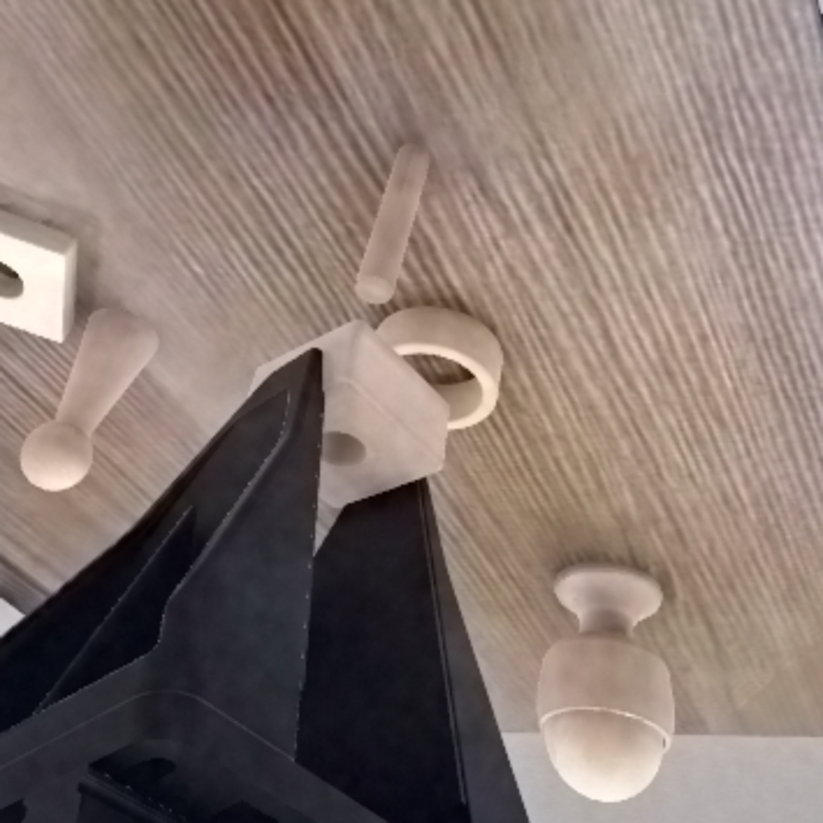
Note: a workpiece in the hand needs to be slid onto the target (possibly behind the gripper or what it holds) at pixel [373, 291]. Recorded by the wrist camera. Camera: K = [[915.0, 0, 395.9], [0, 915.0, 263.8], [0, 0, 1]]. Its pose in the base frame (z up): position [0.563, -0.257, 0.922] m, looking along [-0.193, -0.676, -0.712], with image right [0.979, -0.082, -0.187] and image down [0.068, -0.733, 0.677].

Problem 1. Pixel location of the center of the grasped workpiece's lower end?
[354, 388]

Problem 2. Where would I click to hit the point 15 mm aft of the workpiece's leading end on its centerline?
[341, 447]

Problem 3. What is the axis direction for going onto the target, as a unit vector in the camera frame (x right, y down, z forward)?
[0.19, -0.68, 0.71]

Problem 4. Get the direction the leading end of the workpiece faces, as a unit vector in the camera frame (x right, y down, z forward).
[0.13, -0.65, 0.75]

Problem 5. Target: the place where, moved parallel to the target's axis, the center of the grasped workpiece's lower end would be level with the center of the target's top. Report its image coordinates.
[379, 300]

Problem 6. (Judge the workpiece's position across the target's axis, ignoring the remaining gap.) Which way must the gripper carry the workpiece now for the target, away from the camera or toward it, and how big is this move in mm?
Toward the camera, 2.3 mm.

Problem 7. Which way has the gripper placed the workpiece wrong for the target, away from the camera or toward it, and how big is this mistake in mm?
Away from the camera, 2.3 mm.

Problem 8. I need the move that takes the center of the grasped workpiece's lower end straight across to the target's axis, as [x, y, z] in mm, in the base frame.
[-1.0, 2.7, 0.0]

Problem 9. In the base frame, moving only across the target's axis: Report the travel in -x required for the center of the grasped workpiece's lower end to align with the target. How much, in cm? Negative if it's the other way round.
0.10

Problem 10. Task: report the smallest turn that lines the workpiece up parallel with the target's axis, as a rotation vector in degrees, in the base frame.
[2, -4, 0]

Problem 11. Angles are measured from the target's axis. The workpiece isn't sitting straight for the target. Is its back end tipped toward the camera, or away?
Toward

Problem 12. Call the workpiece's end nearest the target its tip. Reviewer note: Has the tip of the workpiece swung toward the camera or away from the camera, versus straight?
The tip has swung 3.1° away from the camera.

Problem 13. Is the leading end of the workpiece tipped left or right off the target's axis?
left

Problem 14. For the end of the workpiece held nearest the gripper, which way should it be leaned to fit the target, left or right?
left
